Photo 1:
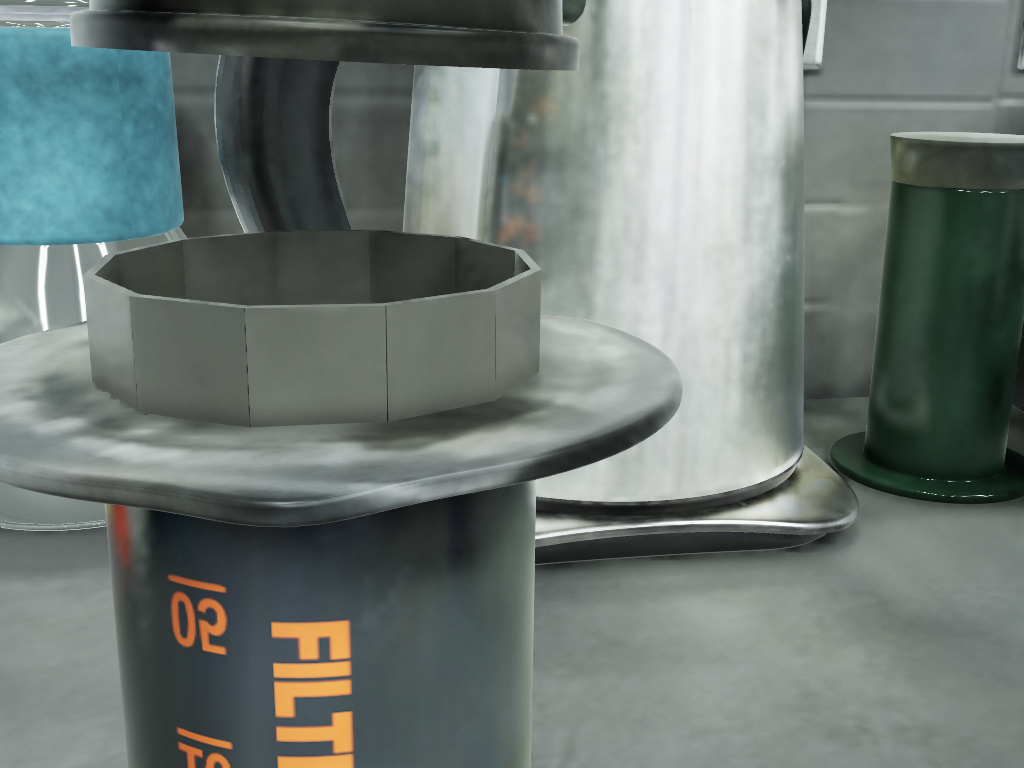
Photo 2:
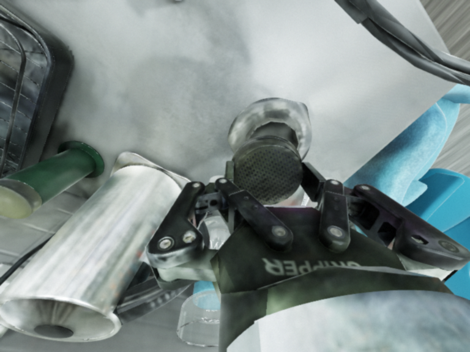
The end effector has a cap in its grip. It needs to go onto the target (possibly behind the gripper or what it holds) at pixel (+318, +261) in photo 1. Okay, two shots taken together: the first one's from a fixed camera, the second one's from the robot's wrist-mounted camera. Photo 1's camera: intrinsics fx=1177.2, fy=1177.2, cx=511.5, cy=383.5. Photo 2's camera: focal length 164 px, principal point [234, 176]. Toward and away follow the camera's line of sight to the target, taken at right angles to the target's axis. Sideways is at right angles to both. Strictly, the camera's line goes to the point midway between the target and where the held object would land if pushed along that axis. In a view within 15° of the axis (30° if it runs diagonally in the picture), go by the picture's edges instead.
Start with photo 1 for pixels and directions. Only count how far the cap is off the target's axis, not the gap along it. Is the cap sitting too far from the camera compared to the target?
Yes

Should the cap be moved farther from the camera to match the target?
No

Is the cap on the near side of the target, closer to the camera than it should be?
No

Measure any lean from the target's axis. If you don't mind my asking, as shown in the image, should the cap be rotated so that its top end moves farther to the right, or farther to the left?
Its top end should move 2° farther to the left.

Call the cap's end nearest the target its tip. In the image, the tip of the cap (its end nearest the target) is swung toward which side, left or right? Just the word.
left

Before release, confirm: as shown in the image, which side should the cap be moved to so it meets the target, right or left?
Left

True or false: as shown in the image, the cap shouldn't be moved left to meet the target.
False
